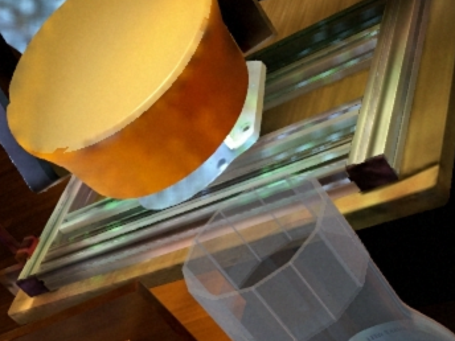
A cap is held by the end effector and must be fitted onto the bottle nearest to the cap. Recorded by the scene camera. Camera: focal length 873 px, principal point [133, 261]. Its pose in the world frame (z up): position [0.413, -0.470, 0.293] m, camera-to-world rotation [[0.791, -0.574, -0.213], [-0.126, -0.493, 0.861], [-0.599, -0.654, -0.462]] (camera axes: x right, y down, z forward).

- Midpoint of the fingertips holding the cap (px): [163, 125]

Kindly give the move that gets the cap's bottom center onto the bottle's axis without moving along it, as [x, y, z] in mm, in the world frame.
[-0.1, -3.5, 0.0]
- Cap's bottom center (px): [160, 116]

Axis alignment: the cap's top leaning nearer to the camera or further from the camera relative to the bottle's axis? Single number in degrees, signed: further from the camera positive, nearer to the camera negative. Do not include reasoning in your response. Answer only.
-15.0

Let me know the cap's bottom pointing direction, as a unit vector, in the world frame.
[0.02, 0.26, -0.97]
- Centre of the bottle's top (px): [251, 233]
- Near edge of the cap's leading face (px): [202, 166]

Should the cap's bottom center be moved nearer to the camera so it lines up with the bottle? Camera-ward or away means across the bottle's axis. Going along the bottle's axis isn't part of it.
Yes

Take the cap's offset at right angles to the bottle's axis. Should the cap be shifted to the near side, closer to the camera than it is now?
Yes
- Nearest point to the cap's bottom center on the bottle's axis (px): [162, 121]
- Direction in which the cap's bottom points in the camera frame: [0.56, 0.49, 0.67]
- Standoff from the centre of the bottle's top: 37.1 mm
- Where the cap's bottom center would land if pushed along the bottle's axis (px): [248, 226]
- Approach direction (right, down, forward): [0.60, 0.65, 0.46]
